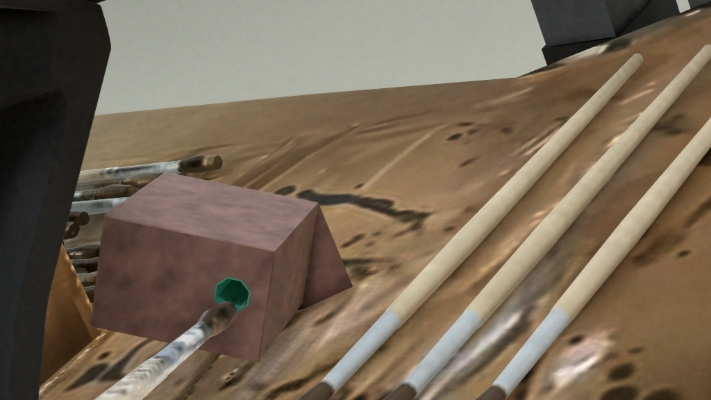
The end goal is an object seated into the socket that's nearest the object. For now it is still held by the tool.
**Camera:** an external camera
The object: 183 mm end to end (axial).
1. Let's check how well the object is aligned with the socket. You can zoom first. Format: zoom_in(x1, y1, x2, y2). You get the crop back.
zoom_in(170, 270, 280, 380)
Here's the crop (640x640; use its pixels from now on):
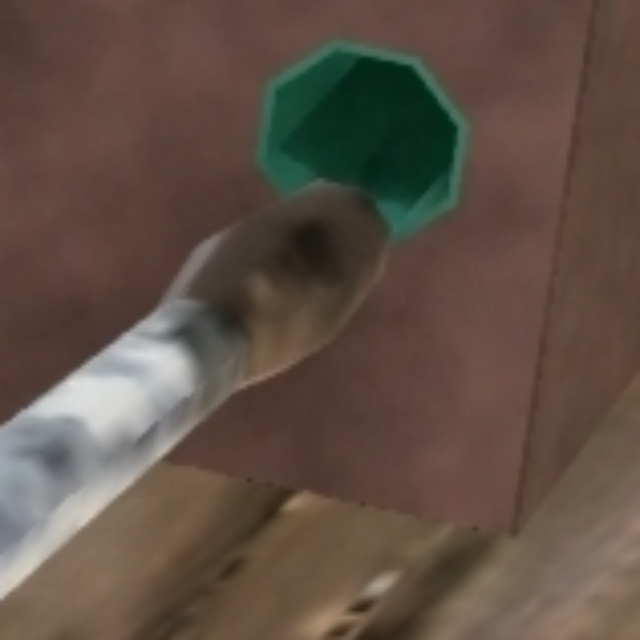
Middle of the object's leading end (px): (334, 236)
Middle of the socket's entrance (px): (361, 144)
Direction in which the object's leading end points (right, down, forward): [0.22, -0.17, 0.96]
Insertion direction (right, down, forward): [0.17, -0.22, 0.96]
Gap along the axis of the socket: 10 mm
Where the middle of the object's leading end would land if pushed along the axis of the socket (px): (401, 159)
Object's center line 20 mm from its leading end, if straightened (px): (185, 405)
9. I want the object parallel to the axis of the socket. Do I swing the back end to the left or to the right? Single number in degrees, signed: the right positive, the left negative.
3
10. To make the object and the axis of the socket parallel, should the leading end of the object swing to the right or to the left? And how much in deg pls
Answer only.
Left, 3 deg
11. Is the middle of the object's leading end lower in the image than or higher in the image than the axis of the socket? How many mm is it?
Lower, 1 mm
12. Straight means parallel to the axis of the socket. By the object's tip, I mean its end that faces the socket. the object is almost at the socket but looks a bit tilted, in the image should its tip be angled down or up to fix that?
its tip should be angled up.
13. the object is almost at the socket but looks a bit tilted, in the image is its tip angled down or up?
its tip is angled down.
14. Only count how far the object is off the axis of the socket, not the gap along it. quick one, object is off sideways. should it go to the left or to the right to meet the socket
to the left
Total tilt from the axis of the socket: 3 deg
